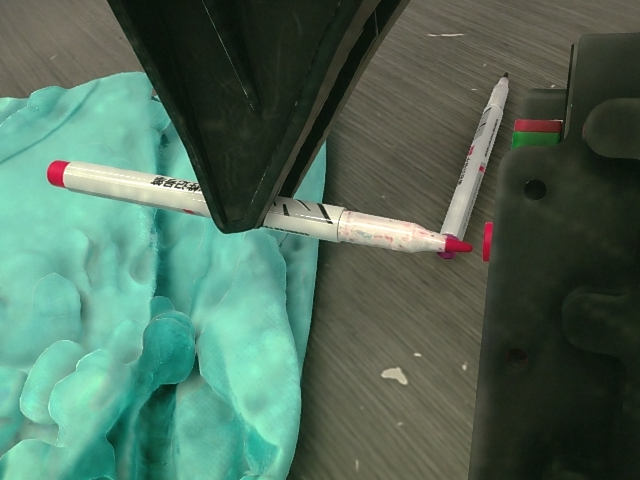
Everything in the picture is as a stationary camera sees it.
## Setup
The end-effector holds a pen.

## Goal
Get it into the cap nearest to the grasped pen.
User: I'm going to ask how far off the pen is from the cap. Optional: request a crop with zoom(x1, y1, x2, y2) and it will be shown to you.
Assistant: zoom(350, 150, 520, 320)
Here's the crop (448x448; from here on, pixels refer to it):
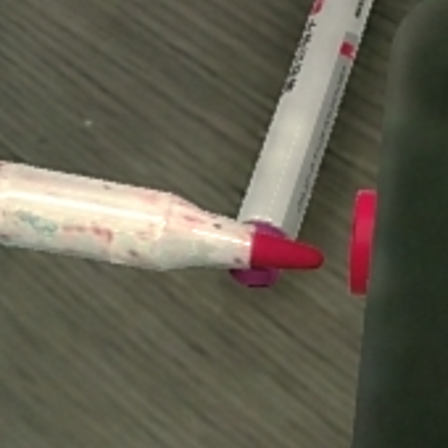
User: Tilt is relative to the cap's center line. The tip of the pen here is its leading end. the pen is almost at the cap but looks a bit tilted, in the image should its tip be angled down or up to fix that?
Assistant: its tip should be angled up.
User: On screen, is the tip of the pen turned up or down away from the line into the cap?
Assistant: down
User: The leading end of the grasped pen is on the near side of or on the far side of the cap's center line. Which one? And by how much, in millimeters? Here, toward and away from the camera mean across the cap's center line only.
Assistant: Can't tell exactly from this view: somewhere between 13 mm to the near side and 13 mm to the far side. I'd look again from closer, or from another side.
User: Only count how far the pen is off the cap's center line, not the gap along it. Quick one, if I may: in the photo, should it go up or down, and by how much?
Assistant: Up, 2 mm
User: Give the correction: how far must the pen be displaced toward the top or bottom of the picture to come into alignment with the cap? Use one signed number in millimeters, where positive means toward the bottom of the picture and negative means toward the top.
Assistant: -2 mm
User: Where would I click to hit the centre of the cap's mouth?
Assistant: [353, 242]
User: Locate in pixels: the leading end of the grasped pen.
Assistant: [323, 261]
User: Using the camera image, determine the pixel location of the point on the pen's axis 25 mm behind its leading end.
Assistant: [81, 216]
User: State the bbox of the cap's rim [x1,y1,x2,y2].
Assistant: [349, 198, 358, 286]
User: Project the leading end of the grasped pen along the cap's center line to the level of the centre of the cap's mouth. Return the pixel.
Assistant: [350, 263]
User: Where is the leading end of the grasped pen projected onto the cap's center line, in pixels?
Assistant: [328, 240]
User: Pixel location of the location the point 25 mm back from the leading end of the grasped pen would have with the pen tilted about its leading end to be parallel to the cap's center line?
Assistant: [79, 238]
